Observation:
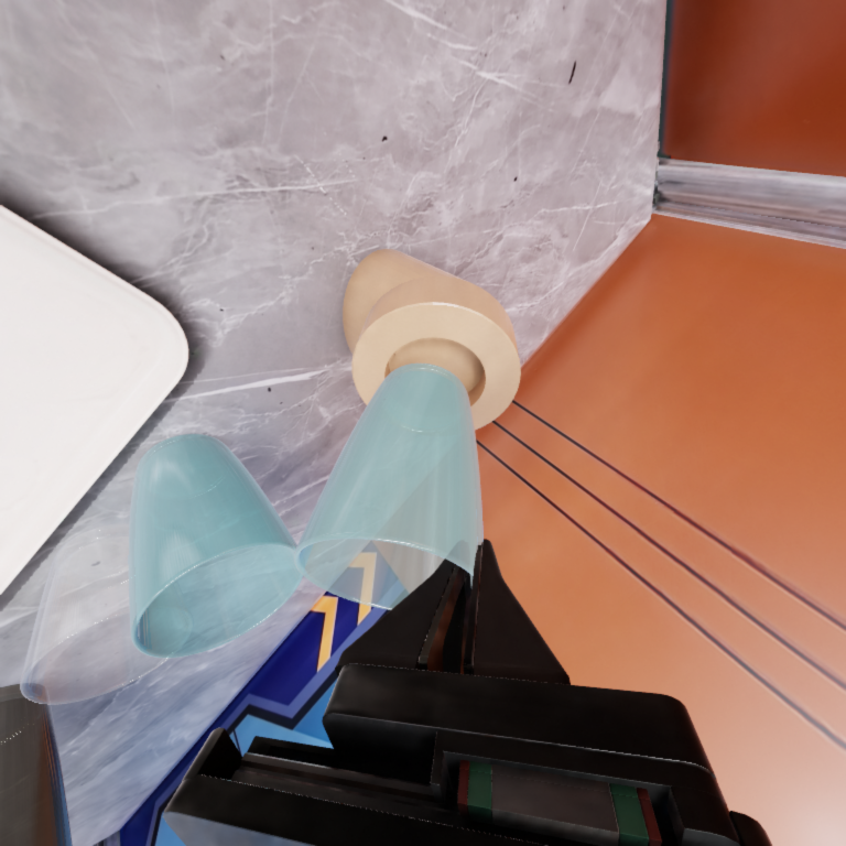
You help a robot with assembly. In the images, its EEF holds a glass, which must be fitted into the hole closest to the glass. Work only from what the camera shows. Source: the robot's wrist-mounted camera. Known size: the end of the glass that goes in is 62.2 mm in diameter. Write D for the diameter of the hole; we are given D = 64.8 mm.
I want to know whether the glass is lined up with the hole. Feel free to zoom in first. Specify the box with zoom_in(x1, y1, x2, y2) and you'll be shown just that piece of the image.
zoom_in(290, 270, 640, 620)
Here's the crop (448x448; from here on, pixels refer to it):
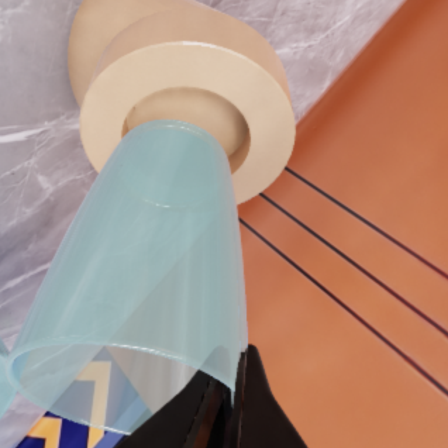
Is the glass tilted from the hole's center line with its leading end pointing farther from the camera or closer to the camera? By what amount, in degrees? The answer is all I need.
1 degree closer
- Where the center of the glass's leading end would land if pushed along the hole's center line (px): (173, 151)
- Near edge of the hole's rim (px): (191, 86)
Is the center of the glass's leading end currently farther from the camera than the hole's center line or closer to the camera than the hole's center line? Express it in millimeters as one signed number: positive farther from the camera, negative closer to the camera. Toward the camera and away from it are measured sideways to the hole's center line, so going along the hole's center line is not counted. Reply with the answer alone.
6.8
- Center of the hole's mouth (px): (185, 142)
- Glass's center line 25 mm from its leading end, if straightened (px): (168, 200)
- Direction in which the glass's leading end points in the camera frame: [0.14, -0.72, 0.68]
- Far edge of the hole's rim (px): (180, 187)
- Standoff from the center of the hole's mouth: 9.4 mm
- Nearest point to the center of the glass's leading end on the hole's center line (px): (184, 154)
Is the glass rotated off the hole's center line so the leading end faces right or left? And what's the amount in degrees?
3 degrees right
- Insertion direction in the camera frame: [0.08, -0.72, 0.69]
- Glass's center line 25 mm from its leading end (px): (164, 200)
